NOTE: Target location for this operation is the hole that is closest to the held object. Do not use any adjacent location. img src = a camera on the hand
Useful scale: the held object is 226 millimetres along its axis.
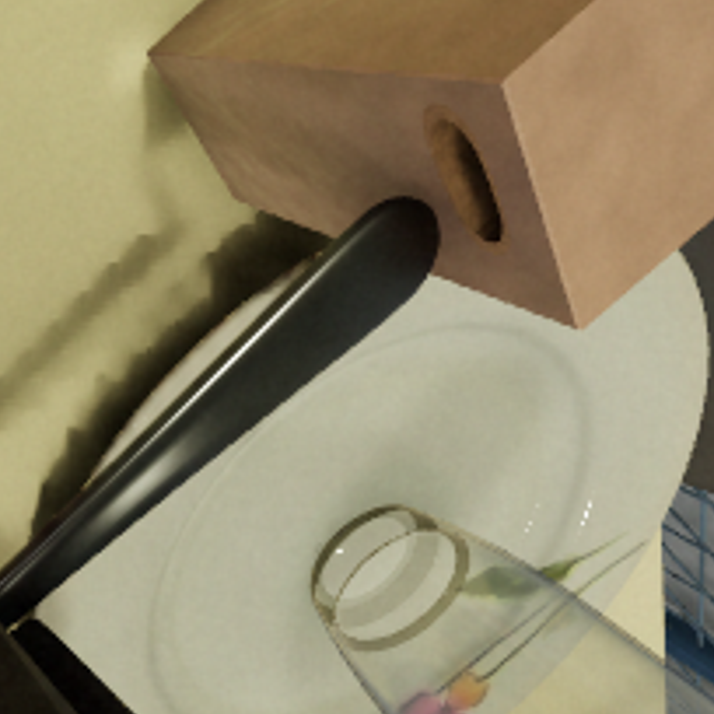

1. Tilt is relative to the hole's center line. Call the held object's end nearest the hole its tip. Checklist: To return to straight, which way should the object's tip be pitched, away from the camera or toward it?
The tip should be pitched 3° toward the camera.
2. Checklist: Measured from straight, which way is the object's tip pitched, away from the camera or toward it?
The tip is pitched 3° away from the camera.
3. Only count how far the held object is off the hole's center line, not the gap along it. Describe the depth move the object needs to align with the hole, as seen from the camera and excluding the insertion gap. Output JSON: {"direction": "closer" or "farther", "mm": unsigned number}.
{"direction": "closer", "mm": 13}
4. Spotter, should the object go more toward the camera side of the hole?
Yes
